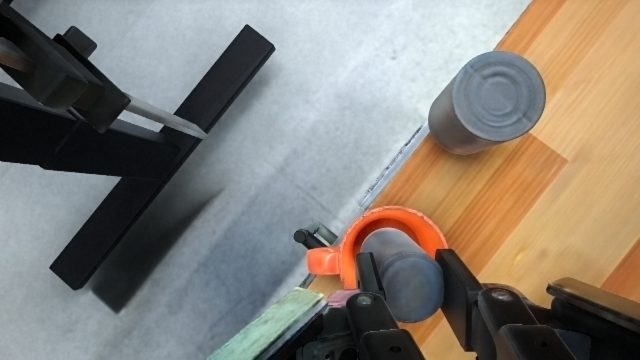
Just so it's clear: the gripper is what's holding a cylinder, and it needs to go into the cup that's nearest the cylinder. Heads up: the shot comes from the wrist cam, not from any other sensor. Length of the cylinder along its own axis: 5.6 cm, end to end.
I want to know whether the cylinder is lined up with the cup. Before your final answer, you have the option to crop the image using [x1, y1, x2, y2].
[300, 170, 490, 360]
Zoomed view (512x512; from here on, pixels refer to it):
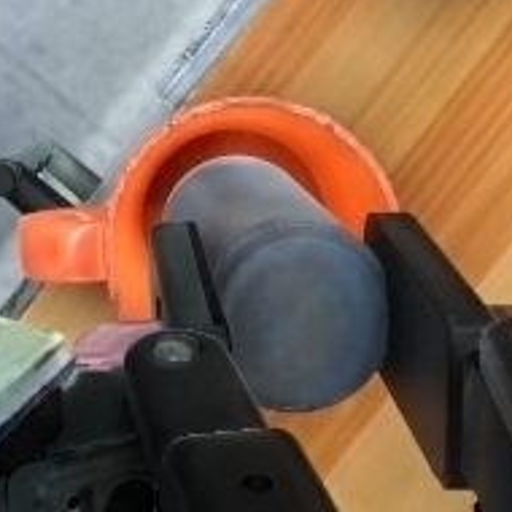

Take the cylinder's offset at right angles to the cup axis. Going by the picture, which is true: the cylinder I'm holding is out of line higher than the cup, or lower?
higher

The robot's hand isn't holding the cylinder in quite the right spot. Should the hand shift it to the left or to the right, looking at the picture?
It should shift it to the right.

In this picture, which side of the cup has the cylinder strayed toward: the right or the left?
It has strayed toward the left.

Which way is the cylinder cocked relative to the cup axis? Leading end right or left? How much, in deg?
4° left

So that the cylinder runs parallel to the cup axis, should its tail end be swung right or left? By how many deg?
4° left

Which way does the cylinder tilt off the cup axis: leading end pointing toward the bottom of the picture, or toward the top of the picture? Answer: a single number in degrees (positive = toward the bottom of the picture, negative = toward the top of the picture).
-6

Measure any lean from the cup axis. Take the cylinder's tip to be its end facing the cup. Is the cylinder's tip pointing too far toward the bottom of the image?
No

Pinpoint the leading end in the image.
(235, 229)

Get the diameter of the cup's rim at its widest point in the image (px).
286

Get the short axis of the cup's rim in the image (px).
278

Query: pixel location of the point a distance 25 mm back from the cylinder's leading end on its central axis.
(260, 265)

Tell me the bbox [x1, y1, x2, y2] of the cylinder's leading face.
[160, 154, 311, 304]

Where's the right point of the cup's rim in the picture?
(396, 248)

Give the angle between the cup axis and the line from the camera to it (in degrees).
11

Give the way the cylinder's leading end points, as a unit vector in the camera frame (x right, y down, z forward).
[0.00, -0.05, 1.00]

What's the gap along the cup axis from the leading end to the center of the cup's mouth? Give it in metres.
Can't tell exactly when looking along the axis: probably 0.0000 to 0.0230 m. A side view would help.

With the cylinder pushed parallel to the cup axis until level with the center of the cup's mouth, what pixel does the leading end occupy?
(231, 223)
